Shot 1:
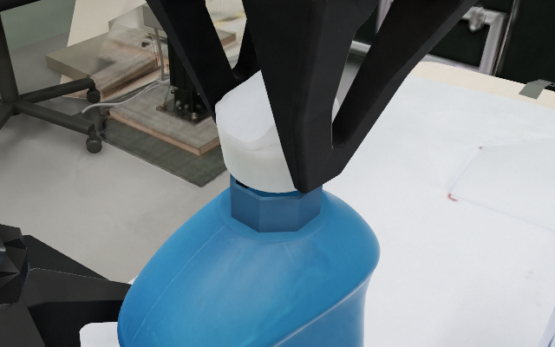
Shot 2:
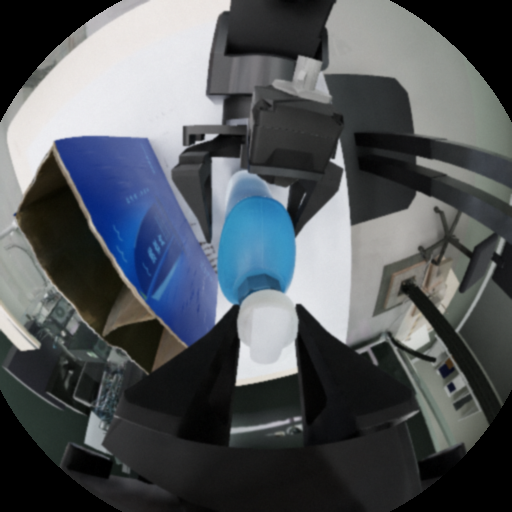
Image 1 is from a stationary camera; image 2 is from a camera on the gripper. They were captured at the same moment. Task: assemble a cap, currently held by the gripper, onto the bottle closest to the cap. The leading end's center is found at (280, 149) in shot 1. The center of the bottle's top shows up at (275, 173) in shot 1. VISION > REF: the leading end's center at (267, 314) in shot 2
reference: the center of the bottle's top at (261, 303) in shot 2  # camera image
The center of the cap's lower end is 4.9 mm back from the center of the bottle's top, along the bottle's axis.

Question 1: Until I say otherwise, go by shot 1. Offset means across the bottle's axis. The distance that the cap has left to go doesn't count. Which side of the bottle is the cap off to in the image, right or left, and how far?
Right, 1.1 mm
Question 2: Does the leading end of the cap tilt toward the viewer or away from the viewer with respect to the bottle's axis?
Away
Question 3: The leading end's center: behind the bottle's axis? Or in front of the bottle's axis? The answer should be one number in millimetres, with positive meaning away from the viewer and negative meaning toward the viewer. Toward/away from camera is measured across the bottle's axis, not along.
4.6
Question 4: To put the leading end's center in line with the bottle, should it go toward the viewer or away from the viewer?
Toward
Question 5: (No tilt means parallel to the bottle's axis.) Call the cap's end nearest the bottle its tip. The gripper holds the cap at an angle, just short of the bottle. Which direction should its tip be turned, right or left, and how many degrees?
Left, 5 degrees
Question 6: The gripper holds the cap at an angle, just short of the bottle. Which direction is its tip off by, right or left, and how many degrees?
Right, 5 degrees
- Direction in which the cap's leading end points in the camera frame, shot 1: [0.06, 0.66, 0.75]
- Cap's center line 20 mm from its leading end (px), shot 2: (267, 337)
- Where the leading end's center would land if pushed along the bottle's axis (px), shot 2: (266, 307)
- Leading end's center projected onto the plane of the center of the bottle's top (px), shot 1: (279, 164)
